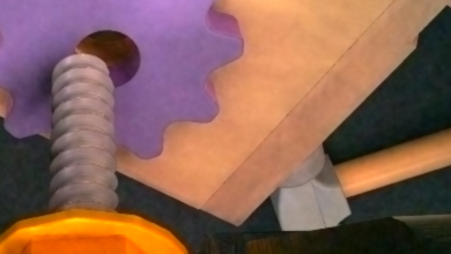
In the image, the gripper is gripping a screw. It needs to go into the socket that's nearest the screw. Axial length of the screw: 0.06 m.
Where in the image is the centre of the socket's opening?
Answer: (106, 60)
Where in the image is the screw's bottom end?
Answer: (80, 72)
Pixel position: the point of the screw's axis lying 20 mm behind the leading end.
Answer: (81, 148)
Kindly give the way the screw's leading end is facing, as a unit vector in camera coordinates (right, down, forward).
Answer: [0.00, -0.78, 0.62]
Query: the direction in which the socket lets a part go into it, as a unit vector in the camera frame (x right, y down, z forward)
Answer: [0.00, -0.67, 0.75]
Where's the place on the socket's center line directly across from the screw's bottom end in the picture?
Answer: (107, 72)
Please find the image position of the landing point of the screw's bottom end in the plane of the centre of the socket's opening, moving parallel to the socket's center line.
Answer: (80, 61)
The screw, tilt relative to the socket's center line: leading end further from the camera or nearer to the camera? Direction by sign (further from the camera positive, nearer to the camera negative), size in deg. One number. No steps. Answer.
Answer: -9.7
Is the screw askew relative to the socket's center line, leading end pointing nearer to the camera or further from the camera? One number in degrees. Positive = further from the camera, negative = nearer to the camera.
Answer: -9.7
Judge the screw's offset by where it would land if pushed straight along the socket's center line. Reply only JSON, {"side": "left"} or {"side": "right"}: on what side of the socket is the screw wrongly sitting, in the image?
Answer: {"side": "left"}
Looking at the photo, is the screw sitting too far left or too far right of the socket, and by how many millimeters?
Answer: Too far left, 5 mm
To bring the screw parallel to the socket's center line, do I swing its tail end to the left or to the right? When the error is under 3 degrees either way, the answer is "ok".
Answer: ok
